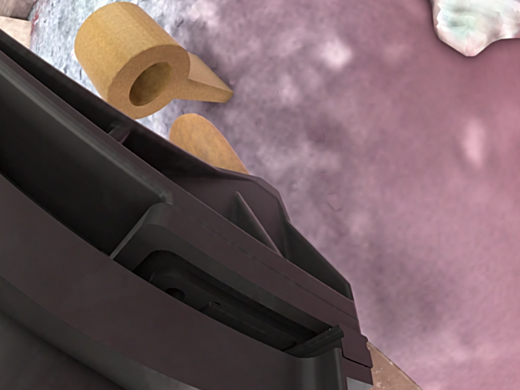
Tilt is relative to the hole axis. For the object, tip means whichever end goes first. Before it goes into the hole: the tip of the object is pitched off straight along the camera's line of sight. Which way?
Away from the lens

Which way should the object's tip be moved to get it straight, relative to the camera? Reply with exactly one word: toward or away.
toward

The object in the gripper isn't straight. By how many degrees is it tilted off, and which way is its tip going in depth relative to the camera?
11°, tip away from the camera

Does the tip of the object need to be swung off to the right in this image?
No.

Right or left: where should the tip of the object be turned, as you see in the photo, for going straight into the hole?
left

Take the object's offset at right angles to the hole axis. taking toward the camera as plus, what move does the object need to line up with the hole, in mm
+4 mm

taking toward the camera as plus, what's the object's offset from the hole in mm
-4 mm

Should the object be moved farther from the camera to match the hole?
No
